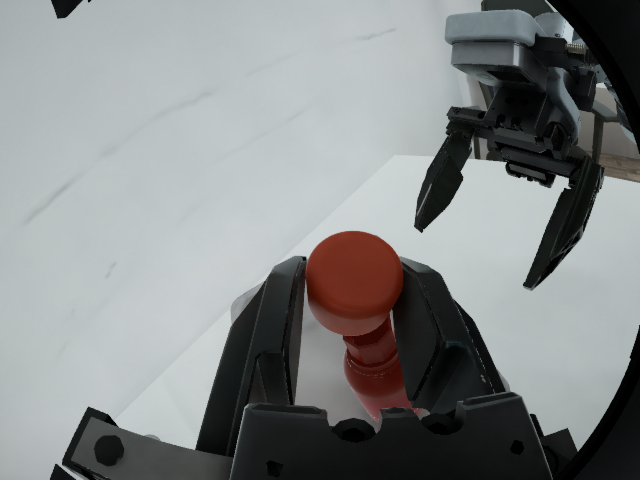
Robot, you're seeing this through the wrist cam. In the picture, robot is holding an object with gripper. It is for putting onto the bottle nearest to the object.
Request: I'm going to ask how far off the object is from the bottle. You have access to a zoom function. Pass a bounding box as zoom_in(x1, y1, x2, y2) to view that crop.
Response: zoom_in(260, 210, 480, 430)
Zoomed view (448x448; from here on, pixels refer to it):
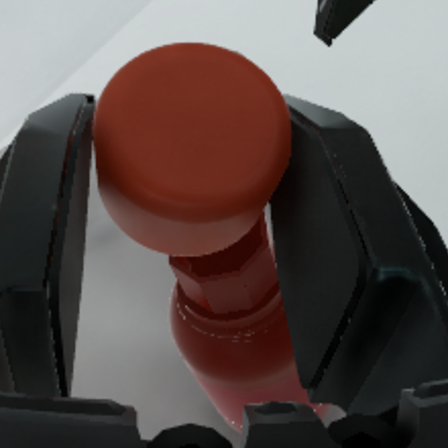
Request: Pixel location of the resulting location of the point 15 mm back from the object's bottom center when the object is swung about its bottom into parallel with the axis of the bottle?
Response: [158, 113]
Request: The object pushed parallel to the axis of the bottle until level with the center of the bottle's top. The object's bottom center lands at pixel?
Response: [228, 279]
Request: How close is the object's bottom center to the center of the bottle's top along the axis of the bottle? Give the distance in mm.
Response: 35.9 mm
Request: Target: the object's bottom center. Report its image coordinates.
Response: [184, 174]
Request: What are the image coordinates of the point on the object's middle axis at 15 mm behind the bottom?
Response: [192, 134]
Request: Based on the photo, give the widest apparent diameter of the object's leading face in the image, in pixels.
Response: 172
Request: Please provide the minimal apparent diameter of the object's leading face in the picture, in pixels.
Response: 156
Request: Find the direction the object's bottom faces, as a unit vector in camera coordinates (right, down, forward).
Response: [0.00, 0.57, 0.82]
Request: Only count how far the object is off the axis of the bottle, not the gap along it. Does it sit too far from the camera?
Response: No.
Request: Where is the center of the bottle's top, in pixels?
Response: [217, 236]
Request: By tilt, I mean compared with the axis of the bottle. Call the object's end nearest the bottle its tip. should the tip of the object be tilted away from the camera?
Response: no
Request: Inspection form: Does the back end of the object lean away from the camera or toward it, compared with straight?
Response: The back end leans 24° toward the camera.
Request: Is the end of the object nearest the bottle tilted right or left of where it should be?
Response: left
